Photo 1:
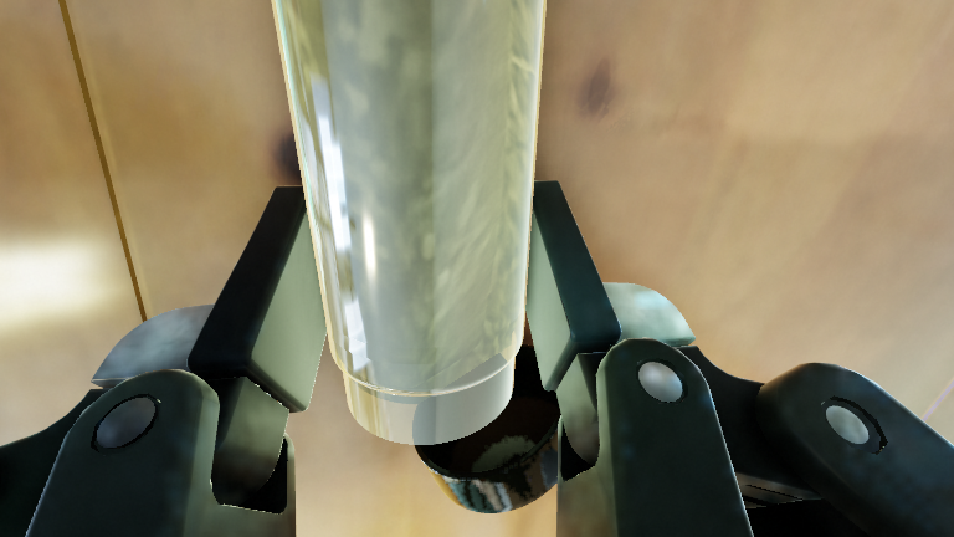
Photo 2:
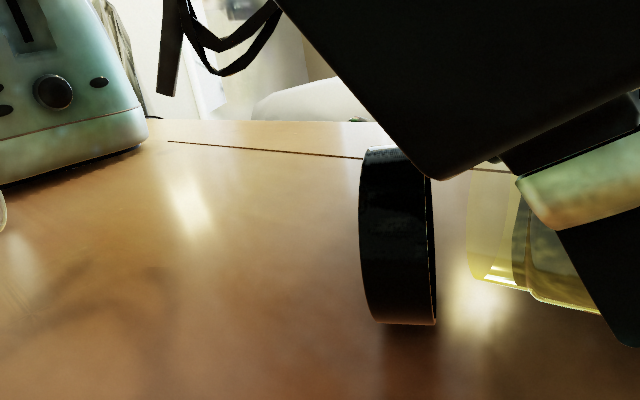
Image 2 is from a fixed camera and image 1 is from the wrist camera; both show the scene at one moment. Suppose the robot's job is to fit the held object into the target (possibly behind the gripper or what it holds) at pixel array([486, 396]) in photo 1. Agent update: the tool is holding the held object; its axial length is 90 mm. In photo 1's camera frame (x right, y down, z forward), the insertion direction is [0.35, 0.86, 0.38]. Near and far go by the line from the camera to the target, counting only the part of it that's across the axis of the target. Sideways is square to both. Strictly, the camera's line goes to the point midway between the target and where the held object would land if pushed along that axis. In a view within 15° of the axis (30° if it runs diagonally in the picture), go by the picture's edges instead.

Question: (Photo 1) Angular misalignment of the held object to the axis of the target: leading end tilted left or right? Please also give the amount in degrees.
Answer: 21 deg left
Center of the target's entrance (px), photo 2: (431, 231)
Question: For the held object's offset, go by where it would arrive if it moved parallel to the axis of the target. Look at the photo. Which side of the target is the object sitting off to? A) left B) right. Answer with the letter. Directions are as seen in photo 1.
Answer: A
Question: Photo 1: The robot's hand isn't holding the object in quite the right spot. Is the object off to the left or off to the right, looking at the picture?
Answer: It's off to the left.
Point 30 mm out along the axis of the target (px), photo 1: (443, 306)
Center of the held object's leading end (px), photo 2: (491, 201)
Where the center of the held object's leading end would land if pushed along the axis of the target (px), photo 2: (430, 204)
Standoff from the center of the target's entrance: 14.7 mm
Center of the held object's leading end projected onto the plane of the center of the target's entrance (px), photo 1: (454, 416)
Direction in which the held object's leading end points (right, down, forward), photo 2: [-0.80, -0.11, 0.58]
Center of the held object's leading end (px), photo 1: (432, 376)
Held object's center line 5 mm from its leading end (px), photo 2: (512, 203)
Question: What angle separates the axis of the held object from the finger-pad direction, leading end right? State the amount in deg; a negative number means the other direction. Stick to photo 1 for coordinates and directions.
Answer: -1
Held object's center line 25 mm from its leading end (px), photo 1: (428, 283)
